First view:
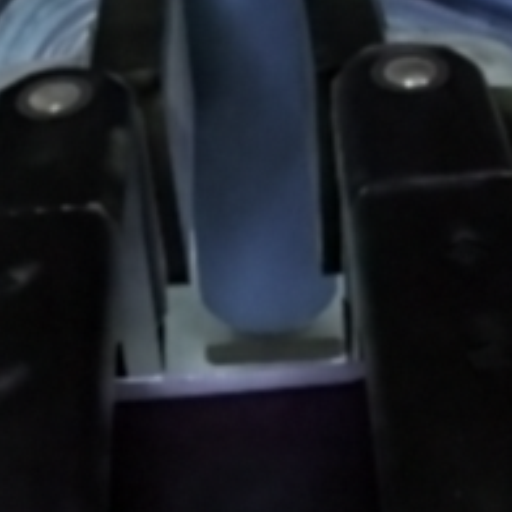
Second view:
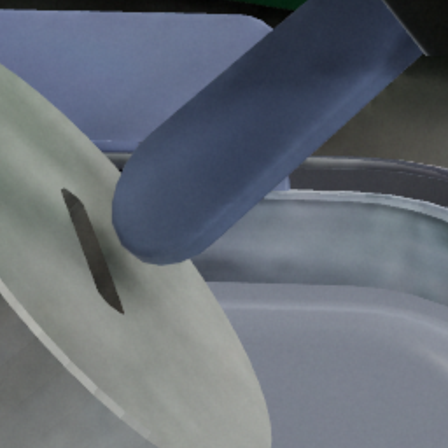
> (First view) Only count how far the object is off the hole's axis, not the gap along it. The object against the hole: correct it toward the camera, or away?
toward the camera

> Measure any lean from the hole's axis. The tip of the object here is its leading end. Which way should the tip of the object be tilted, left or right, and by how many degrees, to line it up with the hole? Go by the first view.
Left, 3 degrees
